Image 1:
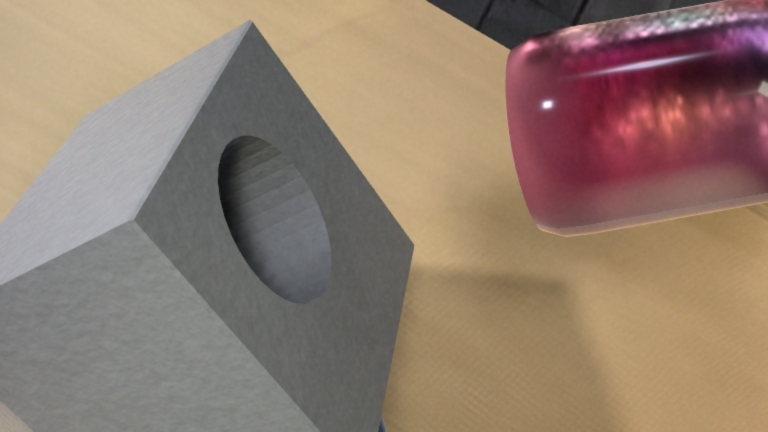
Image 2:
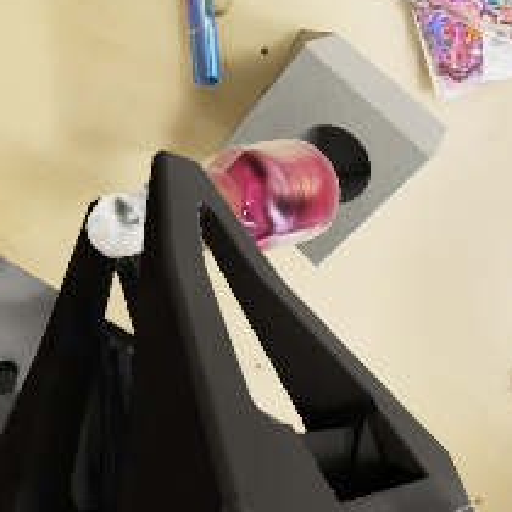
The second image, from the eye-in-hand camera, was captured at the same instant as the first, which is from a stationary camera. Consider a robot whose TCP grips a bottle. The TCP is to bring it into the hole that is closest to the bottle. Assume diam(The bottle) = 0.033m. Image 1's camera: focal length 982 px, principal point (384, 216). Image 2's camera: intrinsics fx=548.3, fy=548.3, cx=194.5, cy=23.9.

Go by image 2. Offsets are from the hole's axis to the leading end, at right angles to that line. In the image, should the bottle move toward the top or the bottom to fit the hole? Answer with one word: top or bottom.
bottom
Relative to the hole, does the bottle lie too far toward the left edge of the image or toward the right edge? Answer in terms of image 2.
It lies too far toward the right edge.
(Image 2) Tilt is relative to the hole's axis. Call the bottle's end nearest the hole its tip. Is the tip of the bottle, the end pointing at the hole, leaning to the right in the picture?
Yes
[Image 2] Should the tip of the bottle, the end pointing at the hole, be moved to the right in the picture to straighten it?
No
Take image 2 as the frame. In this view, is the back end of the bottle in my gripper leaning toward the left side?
Yes
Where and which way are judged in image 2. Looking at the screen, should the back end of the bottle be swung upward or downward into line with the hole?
downward
